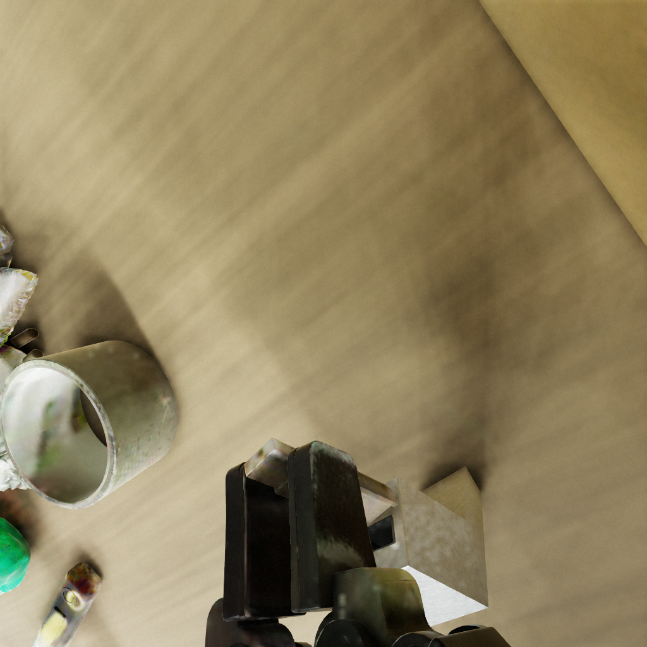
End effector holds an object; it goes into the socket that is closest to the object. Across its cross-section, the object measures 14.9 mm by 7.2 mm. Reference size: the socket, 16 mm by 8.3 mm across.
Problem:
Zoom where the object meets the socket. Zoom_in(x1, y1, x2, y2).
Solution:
zoom_in(240, 400, 460, 620)
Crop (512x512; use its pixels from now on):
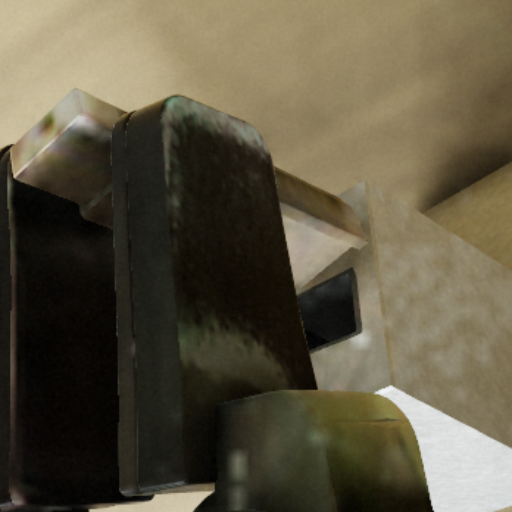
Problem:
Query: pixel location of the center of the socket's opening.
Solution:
[311, 321]
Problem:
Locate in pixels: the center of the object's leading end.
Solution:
[321, 251]
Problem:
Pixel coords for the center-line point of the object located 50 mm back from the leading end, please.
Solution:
[66, 141]
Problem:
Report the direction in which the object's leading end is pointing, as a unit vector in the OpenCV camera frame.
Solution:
[0.67, 0.50, 0.55]
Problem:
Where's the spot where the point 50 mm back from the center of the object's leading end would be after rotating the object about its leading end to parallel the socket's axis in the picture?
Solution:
[48, 93]
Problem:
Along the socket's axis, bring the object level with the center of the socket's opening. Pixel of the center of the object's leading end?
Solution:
[336, 259]
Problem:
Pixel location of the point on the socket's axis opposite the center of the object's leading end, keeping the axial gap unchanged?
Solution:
[296, 313]
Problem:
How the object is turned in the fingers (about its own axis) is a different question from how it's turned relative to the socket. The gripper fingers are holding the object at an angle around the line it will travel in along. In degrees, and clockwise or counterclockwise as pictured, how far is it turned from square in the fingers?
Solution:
16 degrees, counterclockwise
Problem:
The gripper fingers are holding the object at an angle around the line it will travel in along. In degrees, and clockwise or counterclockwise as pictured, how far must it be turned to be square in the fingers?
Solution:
16 degrees, clockwise
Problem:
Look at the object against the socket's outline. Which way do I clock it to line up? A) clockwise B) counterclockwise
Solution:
A
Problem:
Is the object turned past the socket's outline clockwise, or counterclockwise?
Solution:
counterclockwise
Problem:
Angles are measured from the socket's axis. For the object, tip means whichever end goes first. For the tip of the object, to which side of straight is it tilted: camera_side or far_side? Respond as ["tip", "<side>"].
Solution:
["tip", "far_side"]
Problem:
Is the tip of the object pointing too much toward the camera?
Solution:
No
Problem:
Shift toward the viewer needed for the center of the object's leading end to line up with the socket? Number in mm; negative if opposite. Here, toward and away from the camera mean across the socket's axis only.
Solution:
0.1
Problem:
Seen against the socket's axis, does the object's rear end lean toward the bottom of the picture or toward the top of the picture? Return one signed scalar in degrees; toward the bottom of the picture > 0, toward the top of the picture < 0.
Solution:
5
